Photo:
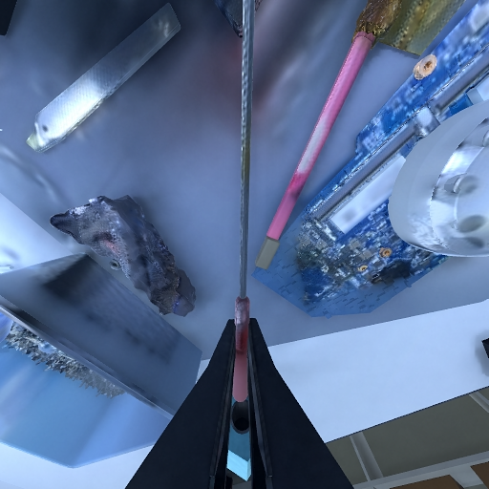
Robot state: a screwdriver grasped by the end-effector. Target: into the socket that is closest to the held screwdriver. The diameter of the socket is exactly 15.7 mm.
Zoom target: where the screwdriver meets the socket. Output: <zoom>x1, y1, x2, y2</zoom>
<zoom>190, 340, 290, 440</zoom>
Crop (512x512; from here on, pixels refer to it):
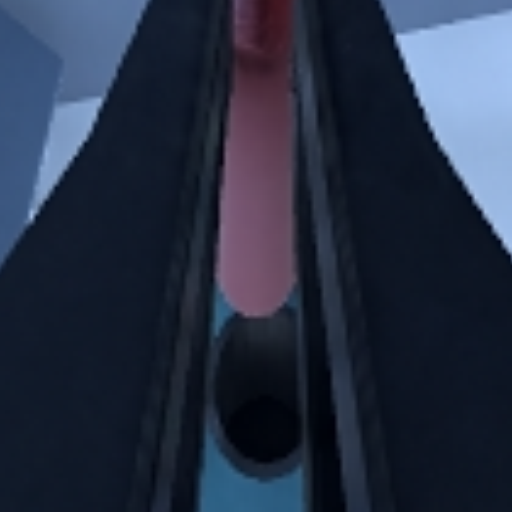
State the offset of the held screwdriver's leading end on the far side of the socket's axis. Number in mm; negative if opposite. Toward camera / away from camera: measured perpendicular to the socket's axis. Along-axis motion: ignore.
2.0
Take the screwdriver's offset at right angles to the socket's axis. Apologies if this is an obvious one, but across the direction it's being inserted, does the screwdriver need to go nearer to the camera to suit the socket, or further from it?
nearer
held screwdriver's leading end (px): [256, 272]
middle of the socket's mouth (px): [266, 382]
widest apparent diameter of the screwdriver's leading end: 99 px
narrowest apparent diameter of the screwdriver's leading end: 76 px
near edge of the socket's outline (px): [265, 464]
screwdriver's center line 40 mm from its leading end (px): [260, 71]
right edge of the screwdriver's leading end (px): [294, 273]
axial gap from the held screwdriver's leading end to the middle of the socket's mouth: 23.0 mm
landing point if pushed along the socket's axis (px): [255, 364]
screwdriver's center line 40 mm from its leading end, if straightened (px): [259, 77]
